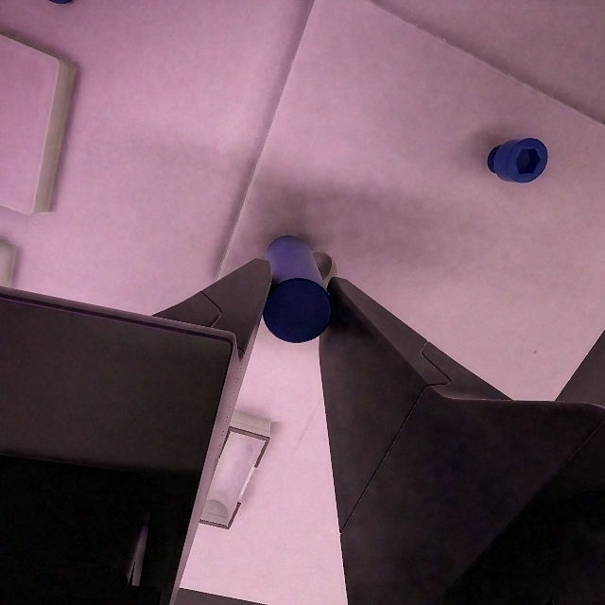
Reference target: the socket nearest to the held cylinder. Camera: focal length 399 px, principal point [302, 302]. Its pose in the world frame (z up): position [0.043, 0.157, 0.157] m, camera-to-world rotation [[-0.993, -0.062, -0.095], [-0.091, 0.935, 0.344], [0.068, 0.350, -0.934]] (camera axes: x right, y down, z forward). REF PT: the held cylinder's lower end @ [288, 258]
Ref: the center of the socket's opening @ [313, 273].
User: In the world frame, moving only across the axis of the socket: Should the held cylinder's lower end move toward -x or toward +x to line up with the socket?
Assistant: -x
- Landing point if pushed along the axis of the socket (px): [288, 256]

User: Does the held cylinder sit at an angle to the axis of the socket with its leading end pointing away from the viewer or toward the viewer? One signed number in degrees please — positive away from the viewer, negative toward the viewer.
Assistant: 0

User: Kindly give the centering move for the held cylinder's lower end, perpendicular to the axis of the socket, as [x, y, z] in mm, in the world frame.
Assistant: [-9.6, 5.6, 0.0]
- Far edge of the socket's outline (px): [318, 295]
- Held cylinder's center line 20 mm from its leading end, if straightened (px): [290, 274]

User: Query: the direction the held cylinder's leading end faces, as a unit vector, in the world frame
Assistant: [0.00, 0.00, -1.00]
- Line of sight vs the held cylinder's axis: 14°
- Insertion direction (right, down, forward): [-0.07, -0.35, 0.93]

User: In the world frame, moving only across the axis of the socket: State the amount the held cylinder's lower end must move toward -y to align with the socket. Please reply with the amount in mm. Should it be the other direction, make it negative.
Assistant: -5.6
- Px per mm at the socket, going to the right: 2.8
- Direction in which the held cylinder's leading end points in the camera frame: [-0.07, -0.35, 0.94]
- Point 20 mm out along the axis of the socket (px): [319, 292]

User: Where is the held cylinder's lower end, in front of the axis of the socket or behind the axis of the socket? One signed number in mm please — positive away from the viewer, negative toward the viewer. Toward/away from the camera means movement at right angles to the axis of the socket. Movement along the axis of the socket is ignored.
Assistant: -8.4

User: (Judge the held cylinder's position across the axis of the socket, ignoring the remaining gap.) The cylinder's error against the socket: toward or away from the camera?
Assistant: Toward
